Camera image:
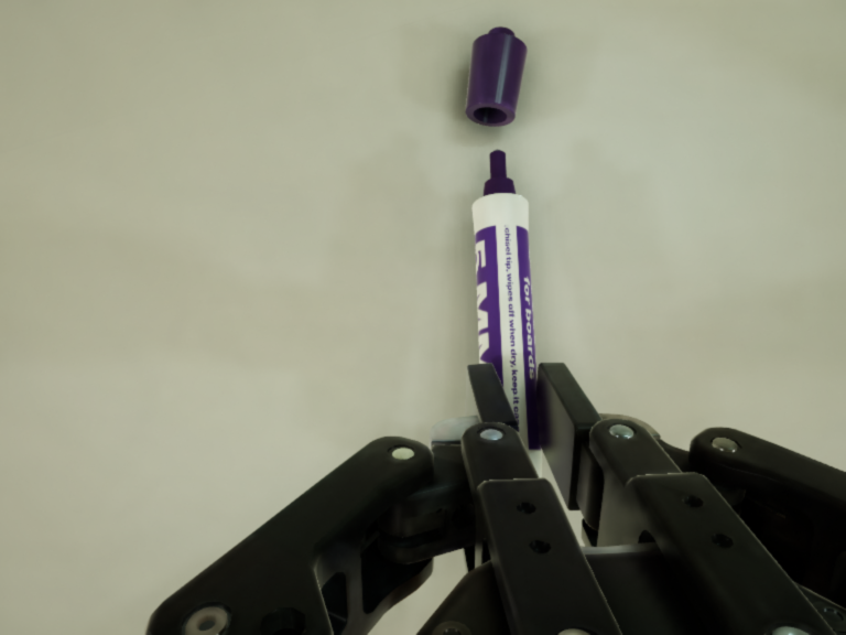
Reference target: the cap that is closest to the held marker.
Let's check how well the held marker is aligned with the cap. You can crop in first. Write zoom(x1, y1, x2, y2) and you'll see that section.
zoom(400, 50, 600, 250)
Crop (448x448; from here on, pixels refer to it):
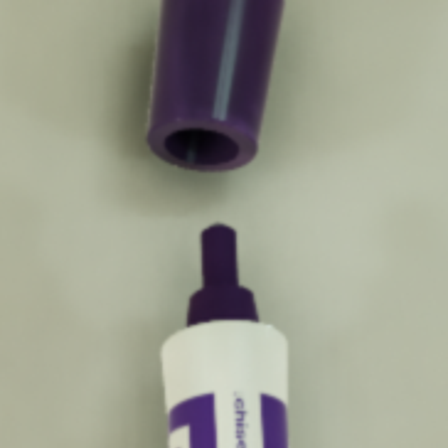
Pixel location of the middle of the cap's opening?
[201, 147]
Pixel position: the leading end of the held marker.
[217, 221]
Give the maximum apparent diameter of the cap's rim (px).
76
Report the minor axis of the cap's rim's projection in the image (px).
36
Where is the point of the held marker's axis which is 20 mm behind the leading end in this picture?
[223, 352]
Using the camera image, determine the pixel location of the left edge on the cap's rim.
[163, 142]
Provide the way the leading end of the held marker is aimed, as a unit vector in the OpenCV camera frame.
[-0.01, -0.97, 0.25]
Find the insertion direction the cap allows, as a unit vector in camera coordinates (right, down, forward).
[0.15, -0.98, 0.14]
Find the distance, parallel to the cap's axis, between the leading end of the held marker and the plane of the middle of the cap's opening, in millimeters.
15 mm
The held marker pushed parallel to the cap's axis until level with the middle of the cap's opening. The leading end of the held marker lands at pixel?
[231, 125]
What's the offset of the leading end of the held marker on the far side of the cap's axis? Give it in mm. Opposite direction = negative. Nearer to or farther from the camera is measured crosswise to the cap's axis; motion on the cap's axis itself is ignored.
-8
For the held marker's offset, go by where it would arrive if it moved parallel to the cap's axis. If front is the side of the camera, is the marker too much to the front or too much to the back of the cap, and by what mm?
Too much to the front, 8 mm.
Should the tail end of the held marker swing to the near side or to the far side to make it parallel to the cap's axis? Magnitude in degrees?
6° to the far side
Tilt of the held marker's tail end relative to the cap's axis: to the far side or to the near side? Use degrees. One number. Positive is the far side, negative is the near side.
-6
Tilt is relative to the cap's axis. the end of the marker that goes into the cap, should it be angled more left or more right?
right
